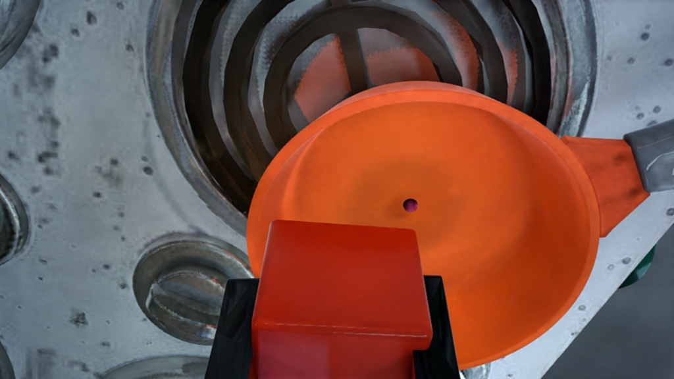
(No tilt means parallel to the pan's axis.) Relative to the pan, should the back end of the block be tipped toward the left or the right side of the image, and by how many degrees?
Toward the left side, 3.8 degrees
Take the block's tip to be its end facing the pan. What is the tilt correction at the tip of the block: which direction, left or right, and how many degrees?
Right, 3.8°
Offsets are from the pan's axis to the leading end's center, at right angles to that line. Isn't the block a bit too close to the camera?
Yes
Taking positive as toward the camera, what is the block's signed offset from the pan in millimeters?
+10.5 mm
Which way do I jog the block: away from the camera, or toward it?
away
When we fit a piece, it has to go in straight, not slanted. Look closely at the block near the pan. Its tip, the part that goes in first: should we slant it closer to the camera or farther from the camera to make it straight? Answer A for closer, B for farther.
B
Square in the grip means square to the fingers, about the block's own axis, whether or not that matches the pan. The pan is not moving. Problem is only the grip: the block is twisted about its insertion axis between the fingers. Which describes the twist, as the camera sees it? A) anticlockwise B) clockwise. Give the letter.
B
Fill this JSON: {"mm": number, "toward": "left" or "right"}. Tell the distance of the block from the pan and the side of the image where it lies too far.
{"mm": 18.9, "toward": "left"}
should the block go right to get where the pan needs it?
yes
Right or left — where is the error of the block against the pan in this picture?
Left
